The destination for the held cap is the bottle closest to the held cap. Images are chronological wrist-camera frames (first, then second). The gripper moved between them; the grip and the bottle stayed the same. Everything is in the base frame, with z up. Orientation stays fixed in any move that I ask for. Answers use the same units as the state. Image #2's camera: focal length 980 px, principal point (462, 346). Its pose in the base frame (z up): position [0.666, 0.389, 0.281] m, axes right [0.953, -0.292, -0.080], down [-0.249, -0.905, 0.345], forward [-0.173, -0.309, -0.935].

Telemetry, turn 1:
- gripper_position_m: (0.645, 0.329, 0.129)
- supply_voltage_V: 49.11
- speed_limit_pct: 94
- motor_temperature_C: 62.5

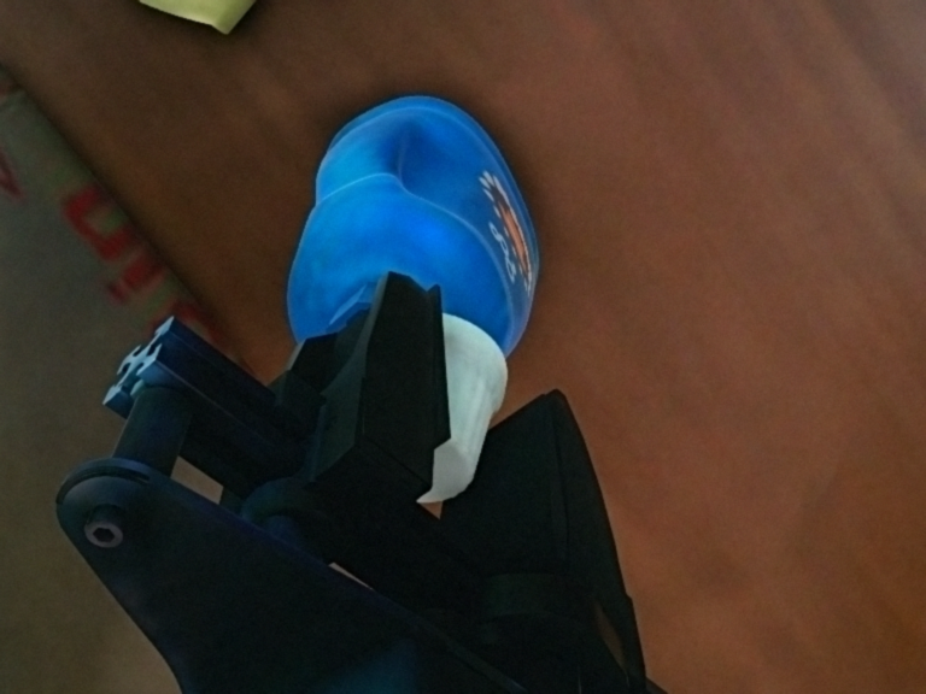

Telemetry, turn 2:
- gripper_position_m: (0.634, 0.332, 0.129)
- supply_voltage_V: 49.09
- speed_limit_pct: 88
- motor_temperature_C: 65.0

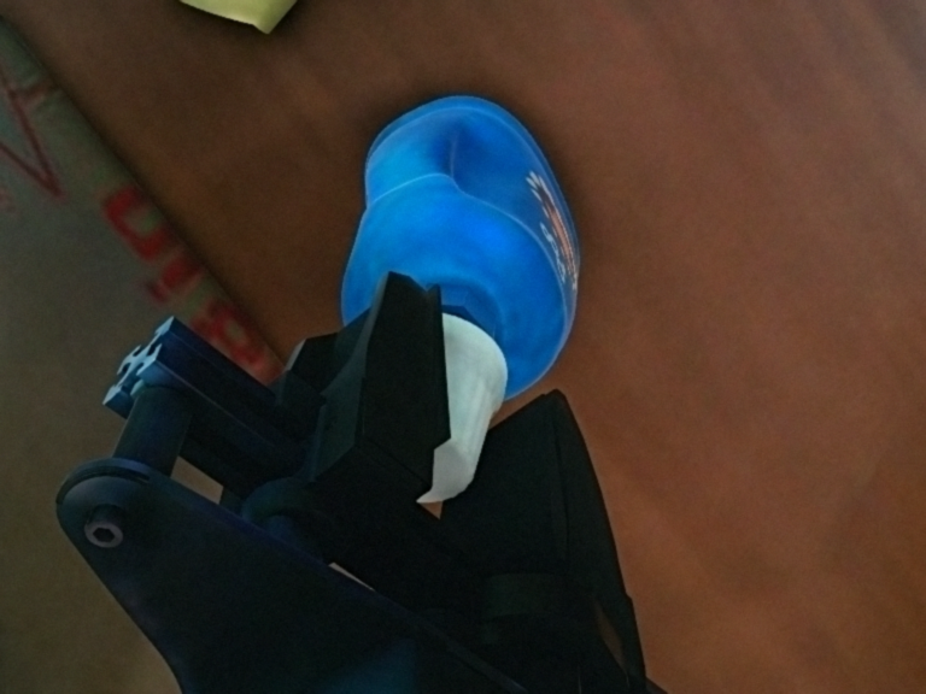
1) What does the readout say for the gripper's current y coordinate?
0.332 m

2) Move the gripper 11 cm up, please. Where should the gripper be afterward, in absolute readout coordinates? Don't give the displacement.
(0.634, 0.332, 0.239)

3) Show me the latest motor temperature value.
65.0 C

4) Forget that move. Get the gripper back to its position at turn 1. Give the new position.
(0.645, 0.329, 0.129)
